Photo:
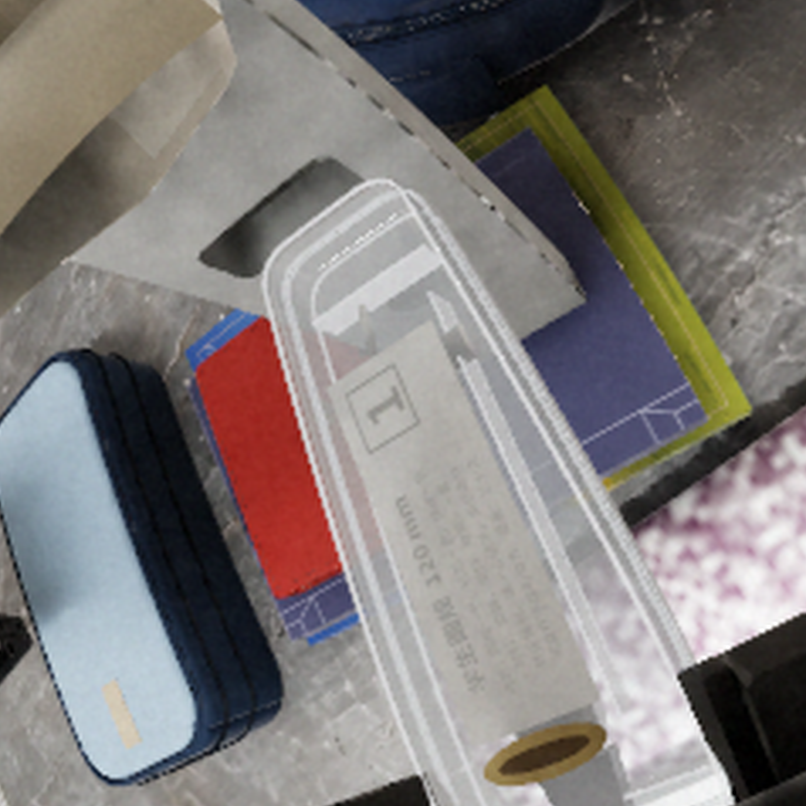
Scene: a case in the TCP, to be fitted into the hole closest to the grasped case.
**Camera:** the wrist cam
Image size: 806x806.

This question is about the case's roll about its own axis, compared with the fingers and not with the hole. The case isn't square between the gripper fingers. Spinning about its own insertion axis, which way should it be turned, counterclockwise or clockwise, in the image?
clockwise

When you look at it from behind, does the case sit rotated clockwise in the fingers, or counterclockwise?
counterclockwise

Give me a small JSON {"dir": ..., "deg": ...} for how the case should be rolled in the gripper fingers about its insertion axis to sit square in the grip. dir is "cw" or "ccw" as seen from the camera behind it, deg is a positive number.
{"dir": "cw", "deg": 10}

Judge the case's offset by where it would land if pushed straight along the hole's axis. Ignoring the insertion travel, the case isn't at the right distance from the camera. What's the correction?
Move it farther from the camera.

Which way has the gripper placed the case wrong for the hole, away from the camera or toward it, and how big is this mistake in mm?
Toward the camera, 8 mm.

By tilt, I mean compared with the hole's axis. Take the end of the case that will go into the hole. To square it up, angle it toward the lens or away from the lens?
Toward the lens

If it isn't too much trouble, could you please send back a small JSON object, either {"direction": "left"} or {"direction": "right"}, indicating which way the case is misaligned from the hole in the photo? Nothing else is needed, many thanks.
{"direction": "right"}

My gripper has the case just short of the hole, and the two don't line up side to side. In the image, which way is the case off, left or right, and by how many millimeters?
Right, 9 mm
